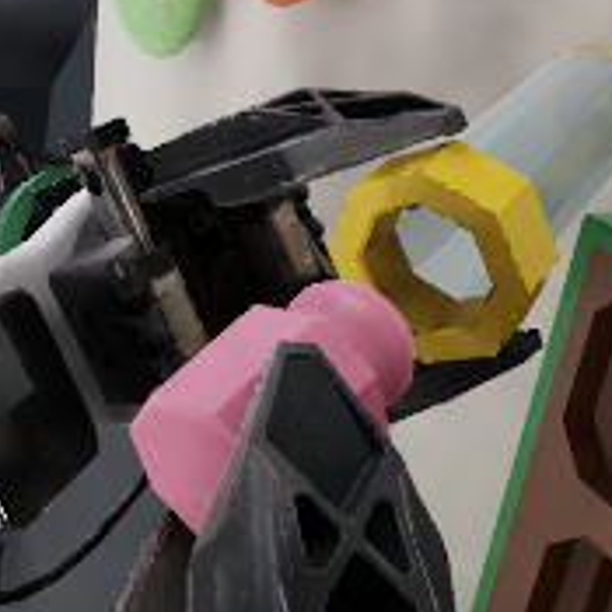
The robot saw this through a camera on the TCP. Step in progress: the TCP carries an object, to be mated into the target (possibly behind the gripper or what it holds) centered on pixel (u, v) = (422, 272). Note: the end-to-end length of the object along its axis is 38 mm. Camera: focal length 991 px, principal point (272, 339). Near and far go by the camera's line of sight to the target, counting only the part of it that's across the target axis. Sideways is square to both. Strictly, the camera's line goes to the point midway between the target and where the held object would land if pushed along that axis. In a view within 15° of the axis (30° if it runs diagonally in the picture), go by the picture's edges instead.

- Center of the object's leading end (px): (363, 331)
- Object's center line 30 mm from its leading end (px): (243, 450)
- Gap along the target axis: 22 mm
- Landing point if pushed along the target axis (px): (428, 268)
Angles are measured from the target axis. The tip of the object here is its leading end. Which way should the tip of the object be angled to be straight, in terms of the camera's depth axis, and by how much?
Away from the camera, 6°
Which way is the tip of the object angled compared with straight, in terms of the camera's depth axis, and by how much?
Toward the camera, 6°
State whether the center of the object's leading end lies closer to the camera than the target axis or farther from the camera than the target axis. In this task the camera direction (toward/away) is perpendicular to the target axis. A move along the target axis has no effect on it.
Closer
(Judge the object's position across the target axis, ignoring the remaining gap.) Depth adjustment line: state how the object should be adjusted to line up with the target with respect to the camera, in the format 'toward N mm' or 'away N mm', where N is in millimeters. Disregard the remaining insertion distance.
away 2 mm
